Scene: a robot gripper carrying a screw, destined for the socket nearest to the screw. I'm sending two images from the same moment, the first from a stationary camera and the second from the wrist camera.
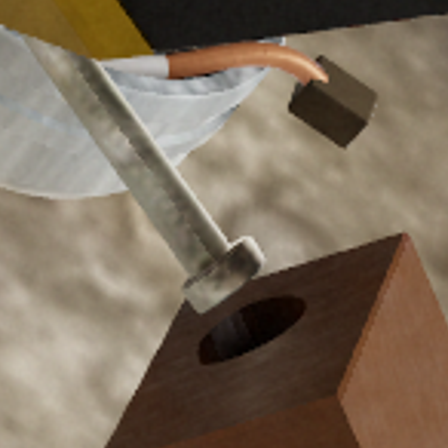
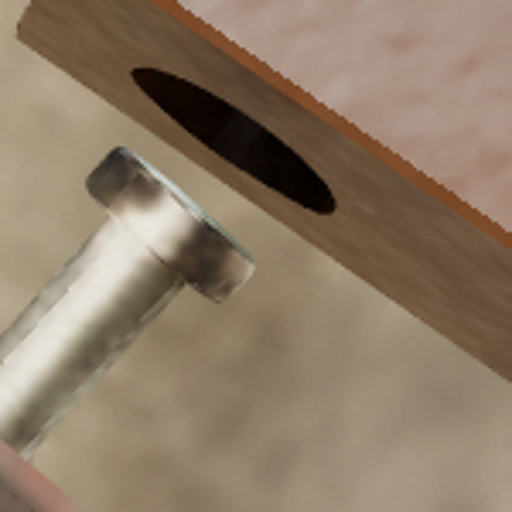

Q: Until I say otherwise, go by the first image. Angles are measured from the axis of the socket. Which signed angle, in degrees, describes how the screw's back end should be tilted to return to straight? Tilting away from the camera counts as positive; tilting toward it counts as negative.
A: -11.4°

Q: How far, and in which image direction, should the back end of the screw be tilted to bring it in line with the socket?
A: 11.6° to the right
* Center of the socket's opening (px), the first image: (251, 327)
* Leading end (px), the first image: (235, 287)
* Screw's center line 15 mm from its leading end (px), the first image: (136, 149)
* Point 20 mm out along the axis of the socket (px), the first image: (163, 128)
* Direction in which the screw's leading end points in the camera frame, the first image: [0.57, 0.81, 0.16]
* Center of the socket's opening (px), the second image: (235, 137)
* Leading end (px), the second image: (190, 201)
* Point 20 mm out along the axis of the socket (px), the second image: (11, 453)
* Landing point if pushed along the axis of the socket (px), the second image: (236, 137)
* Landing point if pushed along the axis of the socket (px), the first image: (253, 327)
